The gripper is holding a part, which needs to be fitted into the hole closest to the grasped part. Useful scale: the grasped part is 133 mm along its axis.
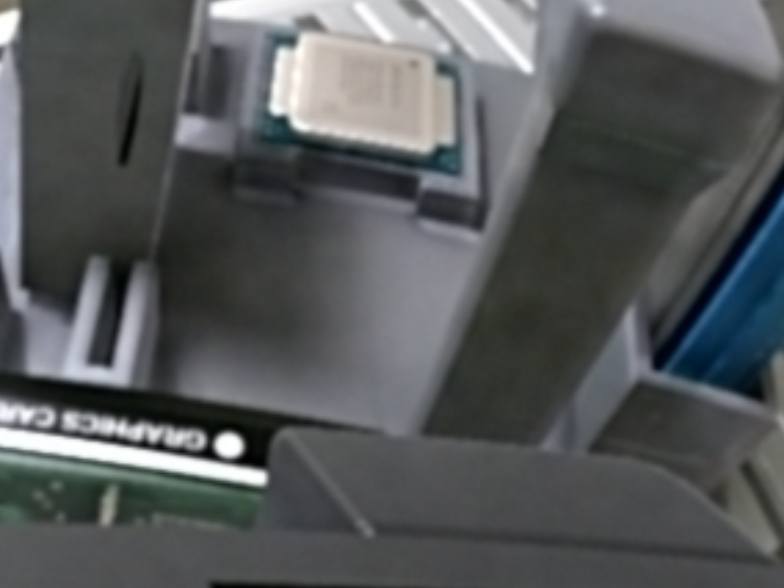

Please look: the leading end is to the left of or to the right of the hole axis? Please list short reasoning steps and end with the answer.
Leading end at (106, 518), hole at (127, 111)
Gap along the axis ≈ 81.9 mm
Pushed straight in, it lands at (181, 148)
Its miss has a component of 61.2 px to the right
Scale that way ≈ 5.25 px/mm
Offset = 61.2 / 5.25 = 11.7 mm
=> Right
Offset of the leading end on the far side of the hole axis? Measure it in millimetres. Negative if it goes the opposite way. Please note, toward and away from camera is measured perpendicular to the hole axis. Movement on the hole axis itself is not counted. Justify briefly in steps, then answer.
Leading end at (106, 518), hole at (127, 111)
Gap along the axis ≈ 81.9 mm
Pushed straight in, it lands at (181, 148)
Its miss has a component of 24.2 px further from the camera
Scale that way ≈ 3.52 px/mm
Offset = 24.2 / 3.52 = 6.9 mm
=> +6.9
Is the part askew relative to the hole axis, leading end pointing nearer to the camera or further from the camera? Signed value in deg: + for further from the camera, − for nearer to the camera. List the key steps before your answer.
If it were straight, the part would be seen about 66° from end-on
It's seen about 66° from end-on
Its back end leans 66 - 66 = 0°
=> 0
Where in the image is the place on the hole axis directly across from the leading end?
(37, 484)
